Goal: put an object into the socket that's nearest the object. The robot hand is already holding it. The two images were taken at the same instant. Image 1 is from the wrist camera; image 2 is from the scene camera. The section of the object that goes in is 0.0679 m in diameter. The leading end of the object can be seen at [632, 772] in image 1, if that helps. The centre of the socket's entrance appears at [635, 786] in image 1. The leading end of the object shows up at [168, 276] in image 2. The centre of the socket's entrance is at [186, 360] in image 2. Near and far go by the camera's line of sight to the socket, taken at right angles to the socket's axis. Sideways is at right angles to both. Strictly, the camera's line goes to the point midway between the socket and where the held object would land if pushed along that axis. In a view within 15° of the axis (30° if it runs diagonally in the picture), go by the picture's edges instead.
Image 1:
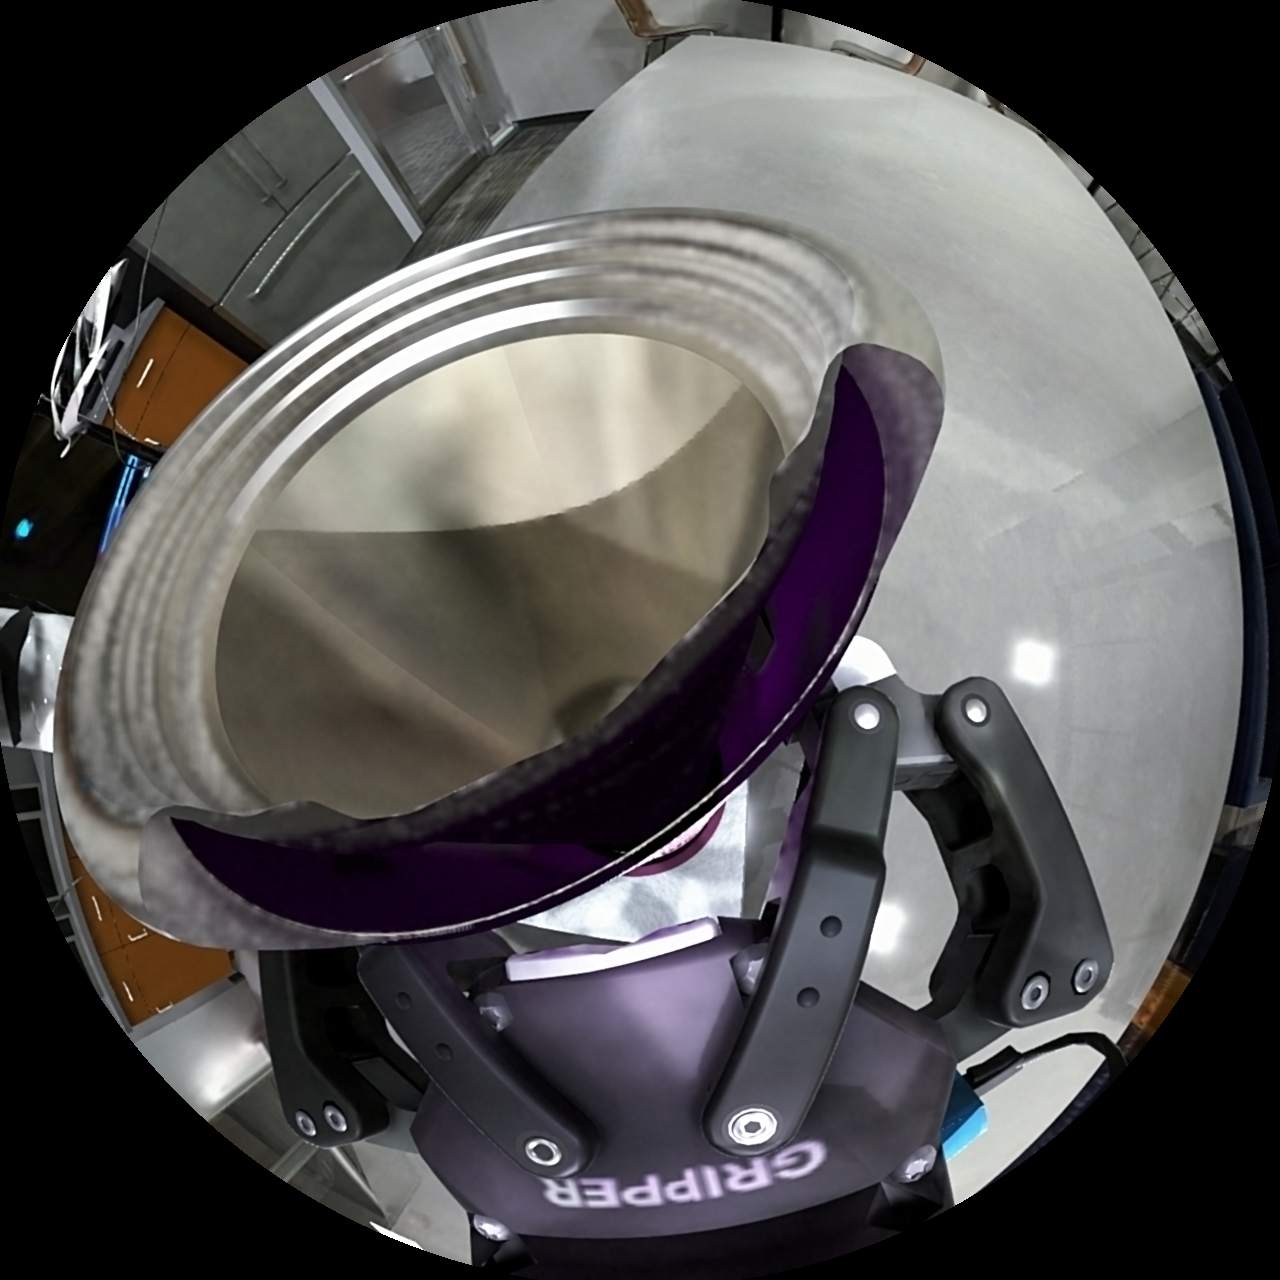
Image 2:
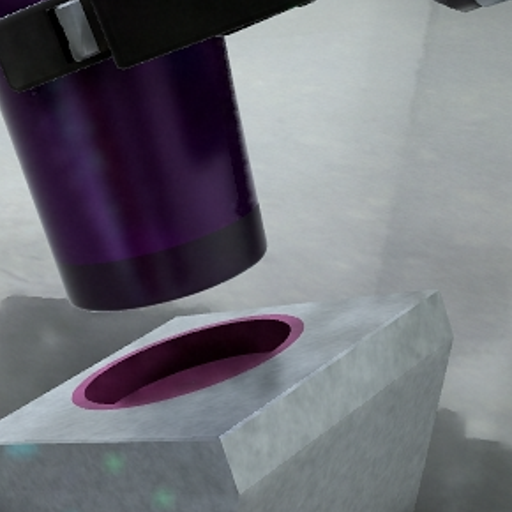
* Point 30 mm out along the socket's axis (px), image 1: [624, 766]
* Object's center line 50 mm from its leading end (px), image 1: [605, 734]
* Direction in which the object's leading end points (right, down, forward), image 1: [0.13, 0.48, 0.87]
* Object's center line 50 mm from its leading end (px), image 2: [127, 129]
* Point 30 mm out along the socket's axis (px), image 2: [157, 275]
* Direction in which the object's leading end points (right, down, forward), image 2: [0.28, 0.93, 0.23]
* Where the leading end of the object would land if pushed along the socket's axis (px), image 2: [195, 356]
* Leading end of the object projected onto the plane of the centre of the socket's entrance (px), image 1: [641, 790]

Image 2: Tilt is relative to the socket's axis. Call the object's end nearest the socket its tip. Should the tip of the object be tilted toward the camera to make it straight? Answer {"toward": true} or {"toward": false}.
{"toward": true}

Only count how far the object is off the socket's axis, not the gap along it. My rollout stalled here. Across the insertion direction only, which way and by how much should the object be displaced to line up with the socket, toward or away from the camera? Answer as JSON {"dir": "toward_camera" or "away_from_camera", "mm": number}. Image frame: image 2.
{"dir": "toward_camera", "mm": 1}

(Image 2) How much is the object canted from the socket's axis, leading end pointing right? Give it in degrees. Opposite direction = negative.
-3
